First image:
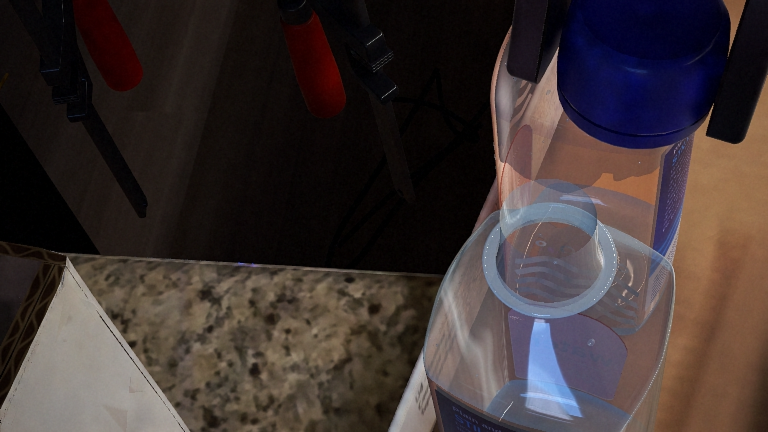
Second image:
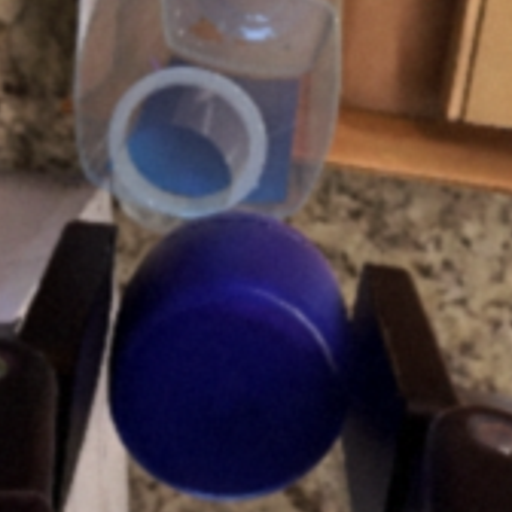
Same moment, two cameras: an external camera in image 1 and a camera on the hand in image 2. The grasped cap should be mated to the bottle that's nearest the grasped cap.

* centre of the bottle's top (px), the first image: [548, 217]
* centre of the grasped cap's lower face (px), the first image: [633, 93]
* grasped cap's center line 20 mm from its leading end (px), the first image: [648, 18]
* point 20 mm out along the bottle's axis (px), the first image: [547, 167]
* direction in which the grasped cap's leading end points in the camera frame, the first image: [0.04, 0.60, 0.80]
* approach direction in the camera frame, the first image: [0.13, 0.55, 0.82]
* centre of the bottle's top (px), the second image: [171, 181]
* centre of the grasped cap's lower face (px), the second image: [234, 309]
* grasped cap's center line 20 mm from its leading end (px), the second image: [229, 390]
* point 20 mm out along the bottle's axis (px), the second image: [151, 231]
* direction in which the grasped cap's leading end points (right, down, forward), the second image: [-0.03, -0.19, 0.98]
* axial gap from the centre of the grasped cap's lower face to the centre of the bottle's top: 46.3 mm
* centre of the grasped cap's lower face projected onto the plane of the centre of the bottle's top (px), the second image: [261, 173]
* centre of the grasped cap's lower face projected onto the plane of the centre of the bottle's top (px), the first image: [622, 221]
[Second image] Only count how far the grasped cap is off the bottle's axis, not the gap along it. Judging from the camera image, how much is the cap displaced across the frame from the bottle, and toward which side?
15.8 mm toward the right
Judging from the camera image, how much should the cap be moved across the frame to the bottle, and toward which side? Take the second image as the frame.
15.8 mm toward the left
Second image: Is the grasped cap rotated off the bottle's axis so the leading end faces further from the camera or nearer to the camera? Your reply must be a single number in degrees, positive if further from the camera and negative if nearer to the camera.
5
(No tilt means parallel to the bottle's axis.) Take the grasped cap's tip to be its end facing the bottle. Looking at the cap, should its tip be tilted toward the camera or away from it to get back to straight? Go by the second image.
toward
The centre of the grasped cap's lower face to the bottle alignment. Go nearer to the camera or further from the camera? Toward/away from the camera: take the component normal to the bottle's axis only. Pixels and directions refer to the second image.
further
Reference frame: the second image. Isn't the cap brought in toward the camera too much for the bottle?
Yes
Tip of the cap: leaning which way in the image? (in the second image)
Left
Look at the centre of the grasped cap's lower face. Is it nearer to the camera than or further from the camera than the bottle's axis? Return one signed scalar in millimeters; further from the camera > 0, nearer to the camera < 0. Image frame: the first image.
-0.4
